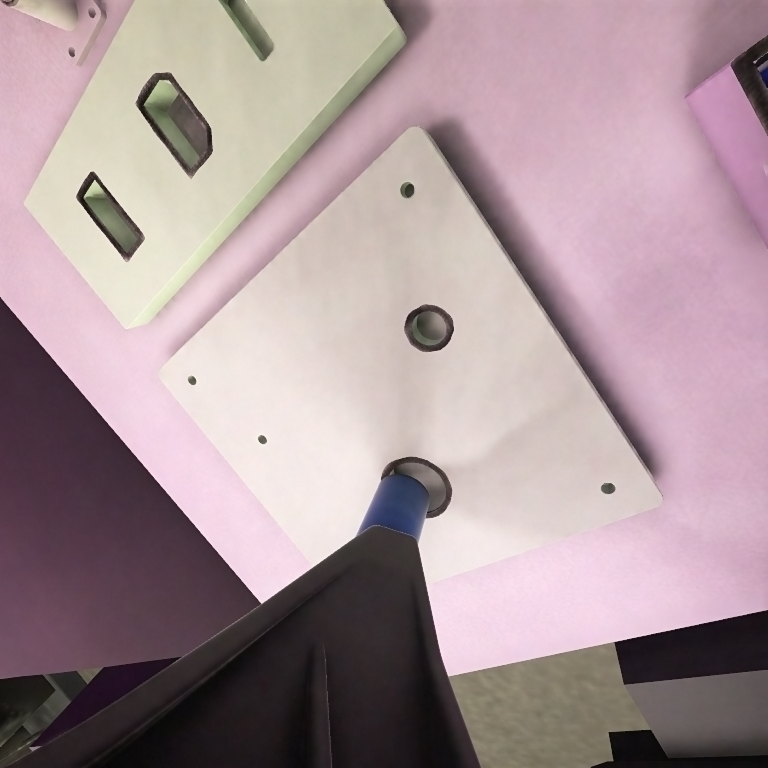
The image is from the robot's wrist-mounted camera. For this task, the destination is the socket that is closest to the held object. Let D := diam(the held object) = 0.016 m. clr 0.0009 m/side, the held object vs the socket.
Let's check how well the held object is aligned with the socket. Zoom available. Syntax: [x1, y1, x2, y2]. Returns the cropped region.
[340, 450, 470, 580]
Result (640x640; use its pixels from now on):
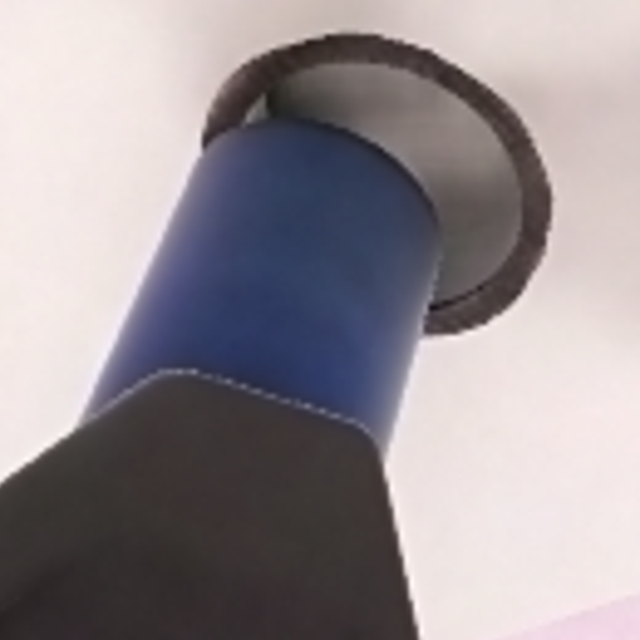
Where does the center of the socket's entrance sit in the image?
(374, 191)
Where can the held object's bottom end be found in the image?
(313, 218)
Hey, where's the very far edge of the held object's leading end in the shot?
(279, 307)
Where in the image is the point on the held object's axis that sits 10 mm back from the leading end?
(271, 336)
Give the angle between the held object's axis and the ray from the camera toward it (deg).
43°
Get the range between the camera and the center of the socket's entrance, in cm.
12.9 cm
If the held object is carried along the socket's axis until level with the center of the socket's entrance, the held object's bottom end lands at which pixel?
(324, 193)
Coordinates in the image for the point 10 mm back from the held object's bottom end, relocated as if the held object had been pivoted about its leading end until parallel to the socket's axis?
(270, 324)
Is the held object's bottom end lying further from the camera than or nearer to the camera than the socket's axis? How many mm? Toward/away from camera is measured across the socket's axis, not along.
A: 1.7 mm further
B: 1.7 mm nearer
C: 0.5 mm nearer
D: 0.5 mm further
A
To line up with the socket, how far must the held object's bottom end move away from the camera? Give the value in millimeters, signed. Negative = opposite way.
-1.7
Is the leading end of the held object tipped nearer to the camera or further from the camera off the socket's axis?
Nearer
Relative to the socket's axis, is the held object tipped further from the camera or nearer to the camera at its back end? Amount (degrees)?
Further, 5°
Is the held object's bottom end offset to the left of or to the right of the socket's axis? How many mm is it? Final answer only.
Left, 2.8 mm
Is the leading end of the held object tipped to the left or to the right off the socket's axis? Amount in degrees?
Left, 2°
